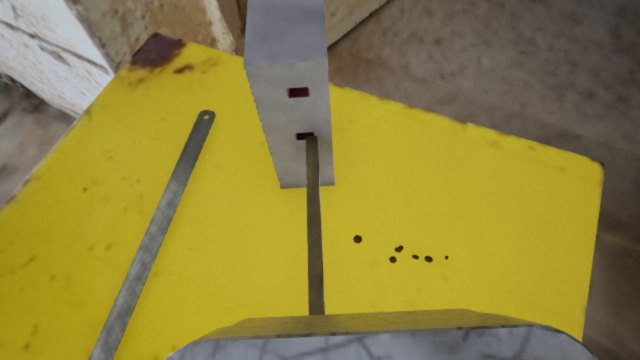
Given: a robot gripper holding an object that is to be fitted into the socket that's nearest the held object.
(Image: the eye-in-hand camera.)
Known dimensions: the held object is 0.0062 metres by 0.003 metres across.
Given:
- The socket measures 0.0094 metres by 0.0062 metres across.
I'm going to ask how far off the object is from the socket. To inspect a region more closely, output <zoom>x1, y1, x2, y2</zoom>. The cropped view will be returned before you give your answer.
<zoom>260, 100, 360, 200</zoom>
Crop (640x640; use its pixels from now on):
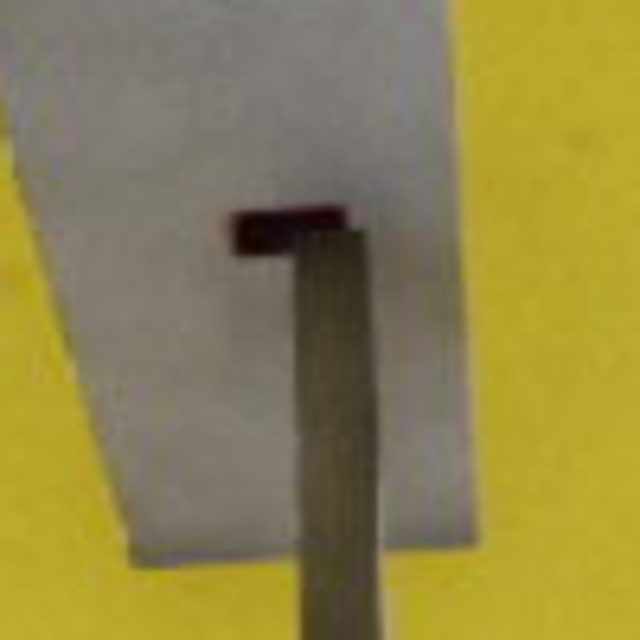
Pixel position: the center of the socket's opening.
(288, 232)
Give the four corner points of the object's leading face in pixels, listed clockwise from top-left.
(290, 232), (367, 224), (371, 248), (296, 256)
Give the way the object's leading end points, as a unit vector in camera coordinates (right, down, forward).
[-0.03, -0.83, 0.56]
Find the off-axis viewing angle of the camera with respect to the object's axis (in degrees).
50°
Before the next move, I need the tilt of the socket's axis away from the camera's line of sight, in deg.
55°
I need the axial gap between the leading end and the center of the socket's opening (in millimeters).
1.0 mm
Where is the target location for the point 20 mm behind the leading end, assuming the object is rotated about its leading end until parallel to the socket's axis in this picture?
(339, 454)
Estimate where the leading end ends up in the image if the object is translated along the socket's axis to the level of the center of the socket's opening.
(330, 230)
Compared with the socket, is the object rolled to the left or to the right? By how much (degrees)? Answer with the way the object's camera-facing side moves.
Unclear from this view: somewhere between 30° left and 4° right. I'd look again from closer, or from another side.
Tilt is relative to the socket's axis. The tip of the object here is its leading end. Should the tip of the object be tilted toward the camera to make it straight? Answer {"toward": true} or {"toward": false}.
{"toward": true}
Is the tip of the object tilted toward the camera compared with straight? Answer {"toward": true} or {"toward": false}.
{"toward": false}
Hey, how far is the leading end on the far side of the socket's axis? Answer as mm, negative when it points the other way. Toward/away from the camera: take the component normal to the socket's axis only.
0.0
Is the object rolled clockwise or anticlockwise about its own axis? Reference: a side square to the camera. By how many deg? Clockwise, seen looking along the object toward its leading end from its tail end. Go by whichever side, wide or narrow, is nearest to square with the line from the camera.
Unclear from this view: probably between 23° clockwise and 11° anticlockwise. I'd look again from closer, or from another side.
